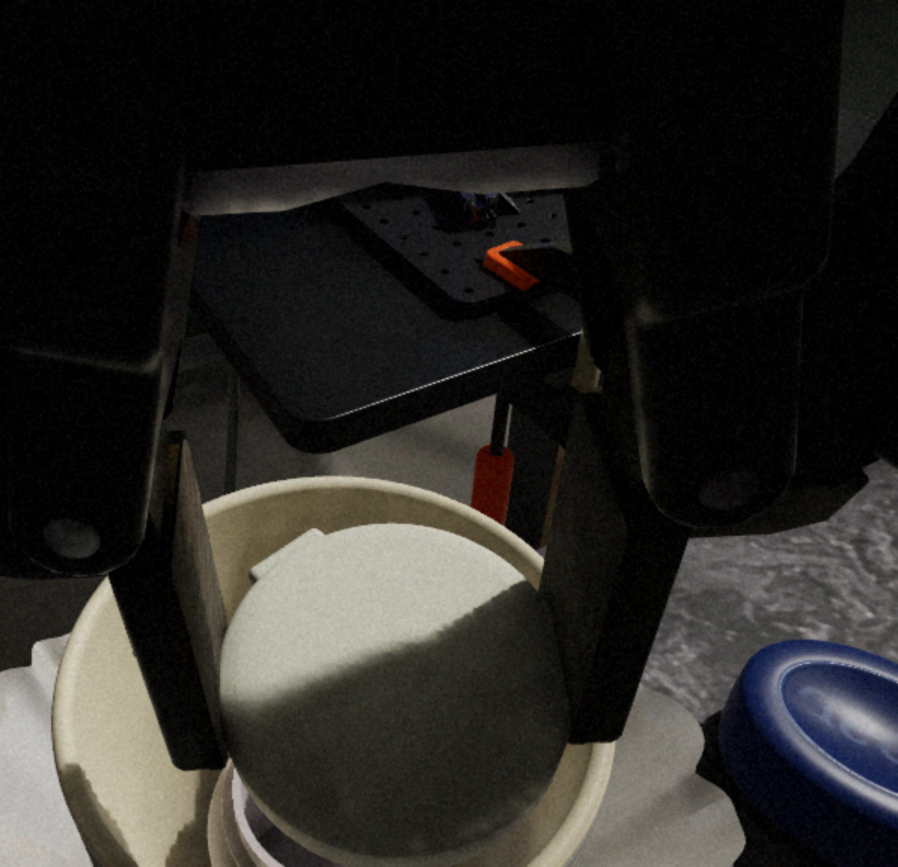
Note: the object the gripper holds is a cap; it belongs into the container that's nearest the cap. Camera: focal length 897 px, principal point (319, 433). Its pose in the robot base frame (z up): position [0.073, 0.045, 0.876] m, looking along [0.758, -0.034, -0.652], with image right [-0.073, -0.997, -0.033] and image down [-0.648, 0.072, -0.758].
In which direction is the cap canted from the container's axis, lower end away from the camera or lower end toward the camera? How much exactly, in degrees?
7.5° away
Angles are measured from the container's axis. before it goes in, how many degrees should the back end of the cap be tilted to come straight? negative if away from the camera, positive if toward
-7.5°
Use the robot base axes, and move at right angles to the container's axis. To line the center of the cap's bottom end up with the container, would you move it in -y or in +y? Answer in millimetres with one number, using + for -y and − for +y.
-6.7
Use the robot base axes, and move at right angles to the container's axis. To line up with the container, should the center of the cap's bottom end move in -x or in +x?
+x
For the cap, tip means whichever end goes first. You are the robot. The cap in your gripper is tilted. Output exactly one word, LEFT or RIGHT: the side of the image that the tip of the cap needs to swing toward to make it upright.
LEFT
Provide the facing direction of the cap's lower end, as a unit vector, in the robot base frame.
[0.13, -0.05, -0.99]
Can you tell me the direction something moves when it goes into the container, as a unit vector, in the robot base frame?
[0.00, 0.00, -1.00]
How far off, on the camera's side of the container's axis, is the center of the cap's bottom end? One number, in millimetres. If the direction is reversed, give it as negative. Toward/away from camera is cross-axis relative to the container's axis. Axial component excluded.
16.7
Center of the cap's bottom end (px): (392, 693)
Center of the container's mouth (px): (332, 664)
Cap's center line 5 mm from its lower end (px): (391, 675)
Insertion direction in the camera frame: [0.03, 0.76, 0.65]
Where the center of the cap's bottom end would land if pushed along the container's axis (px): (389, 765)
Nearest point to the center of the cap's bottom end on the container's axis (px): (329, 590)
